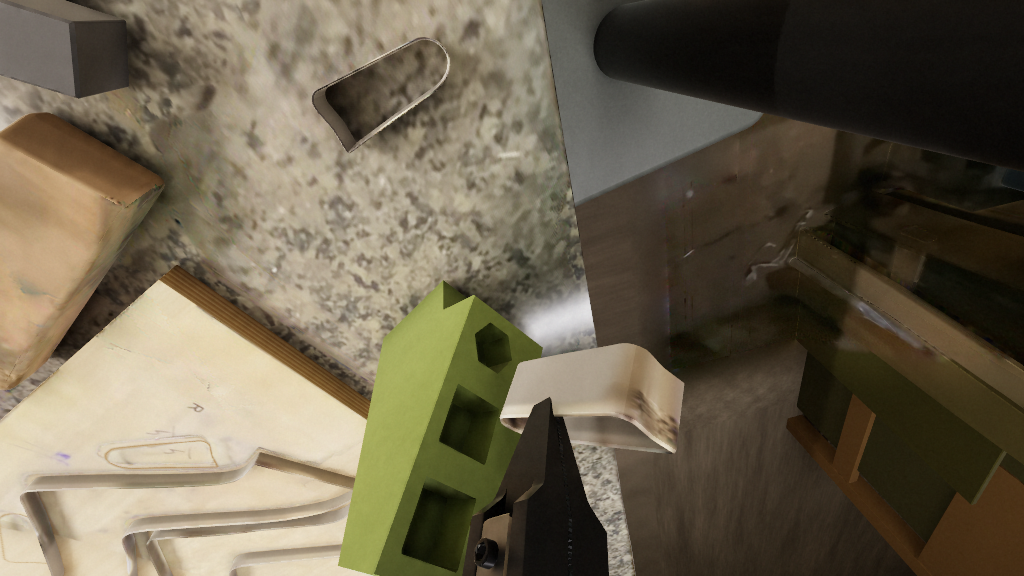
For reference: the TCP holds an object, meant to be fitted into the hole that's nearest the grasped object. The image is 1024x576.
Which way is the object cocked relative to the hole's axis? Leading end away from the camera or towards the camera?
away
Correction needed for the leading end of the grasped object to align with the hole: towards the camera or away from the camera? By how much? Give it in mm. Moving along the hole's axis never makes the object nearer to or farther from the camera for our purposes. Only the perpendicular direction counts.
towards, 0.1 mm
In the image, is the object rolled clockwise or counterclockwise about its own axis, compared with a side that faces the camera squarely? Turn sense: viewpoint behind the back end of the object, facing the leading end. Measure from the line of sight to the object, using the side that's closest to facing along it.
clockwise
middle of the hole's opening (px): (471,423)
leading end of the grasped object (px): (515,400)
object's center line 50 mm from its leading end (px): (637,398)
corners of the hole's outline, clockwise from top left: (457,383), (499,409), (485,465), (438,441)
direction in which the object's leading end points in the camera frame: [-0.64, 0.21, 0.74]
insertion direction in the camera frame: [-0.69, 0.32, 0.65]
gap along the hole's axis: 26.4 mm
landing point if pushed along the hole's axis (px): (469,410)
